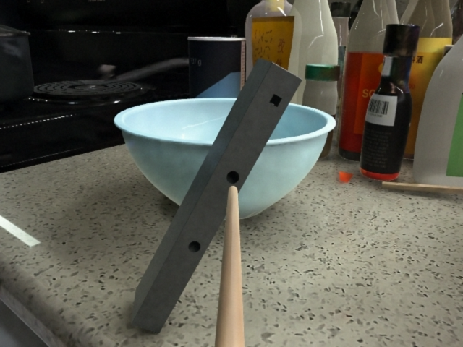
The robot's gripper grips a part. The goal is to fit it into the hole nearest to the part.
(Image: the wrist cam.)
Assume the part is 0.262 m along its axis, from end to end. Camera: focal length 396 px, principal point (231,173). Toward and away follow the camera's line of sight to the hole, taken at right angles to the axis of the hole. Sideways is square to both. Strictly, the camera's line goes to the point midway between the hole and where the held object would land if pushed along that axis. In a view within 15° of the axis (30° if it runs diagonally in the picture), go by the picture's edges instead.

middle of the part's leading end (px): (233,188)
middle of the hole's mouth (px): (233,177)
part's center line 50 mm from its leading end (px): (231,252)
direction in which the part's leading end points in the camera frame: [0.01, -0.33, 0.94]
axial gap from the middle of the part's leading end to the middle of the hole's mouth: 23.6 mm
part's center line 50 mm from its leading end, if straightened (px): (258,253)
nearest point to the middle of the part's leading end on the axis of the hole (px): (241,197)
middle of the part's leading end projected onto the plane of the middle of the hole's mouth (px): (225,169)

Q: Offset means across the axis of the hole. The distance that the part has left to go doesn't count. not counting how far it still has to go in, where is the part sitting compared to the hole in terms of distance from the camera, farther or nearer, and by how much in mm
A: nearer, 5.0 mm

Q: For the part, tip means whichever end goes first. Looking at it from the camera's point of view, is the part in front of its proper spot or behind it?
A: front

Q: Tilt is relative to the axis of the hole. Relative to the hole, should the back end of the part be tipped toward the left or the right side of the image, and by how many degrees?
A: Toward the right side, 8 degrees

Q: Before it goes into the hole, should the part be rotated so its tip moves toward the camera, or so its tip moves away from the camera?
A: It should be rotated so its tip moves toward the camera.
